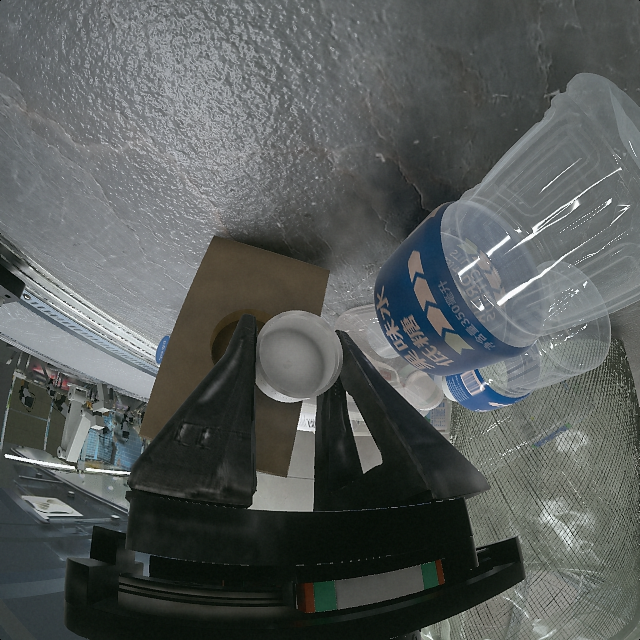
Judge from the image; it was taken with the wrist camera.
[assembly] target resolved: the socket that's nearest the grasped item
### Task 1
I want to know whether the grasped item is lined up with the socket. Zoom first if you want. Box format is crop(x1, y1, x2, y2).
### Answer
crop(190, 280, 400, 490)
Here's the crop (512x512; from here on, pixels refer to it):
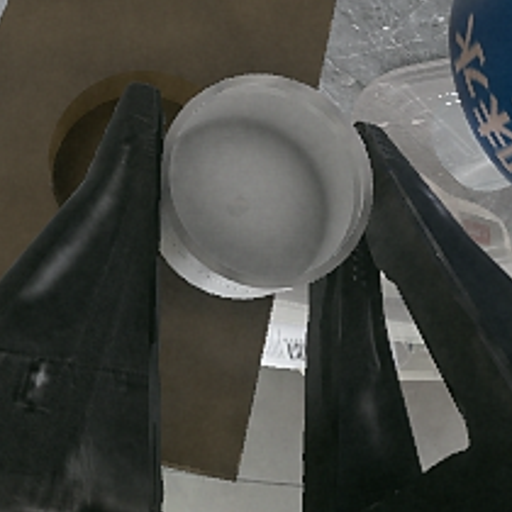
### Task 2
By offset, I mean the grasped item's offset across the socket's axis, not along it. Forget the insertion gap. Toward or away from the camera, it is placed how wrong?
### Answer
Too much toward the camera
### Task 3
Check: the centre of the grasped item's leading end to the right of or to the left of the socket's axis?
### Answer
right
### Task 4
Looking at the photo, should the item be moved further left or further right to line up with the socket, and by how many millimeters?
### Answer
Further left, 17.2 mm
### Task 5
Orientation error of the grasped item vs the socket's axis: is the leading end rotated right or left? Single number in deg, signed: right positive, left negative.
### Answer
-3
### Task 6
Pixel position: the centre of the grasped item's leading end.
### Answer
(238, 207)
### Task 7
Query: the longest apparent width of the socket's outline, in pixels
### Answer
198
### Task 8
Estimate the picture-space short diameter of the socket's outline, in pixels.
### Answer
188
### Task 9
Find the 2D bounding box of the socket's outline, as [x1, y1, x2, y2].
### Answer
[48, 70, 244, 260]
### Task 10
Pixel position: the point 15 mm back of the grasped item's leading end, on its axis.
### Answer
(260, 186)
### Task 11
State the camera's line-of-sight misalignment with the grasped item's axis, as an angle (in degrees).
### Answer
17
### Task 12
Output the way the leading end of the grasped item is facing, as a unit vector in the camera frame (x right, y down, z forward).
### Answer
[-0.31, 0.33, 0.89]
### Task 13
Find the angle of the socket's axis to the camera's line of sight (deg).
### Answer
18
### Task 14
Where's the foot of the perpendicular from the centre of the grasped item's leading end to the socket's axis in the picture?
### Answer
(153, 135)
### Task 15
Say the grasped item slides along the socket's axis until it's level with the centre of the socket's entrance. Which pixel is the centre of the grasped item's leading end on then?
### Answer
(224, 227)
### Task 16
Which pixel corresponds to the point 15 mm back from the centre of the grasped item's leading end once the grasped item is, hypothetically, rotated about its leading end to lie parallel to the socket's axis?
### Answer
(256, 181)
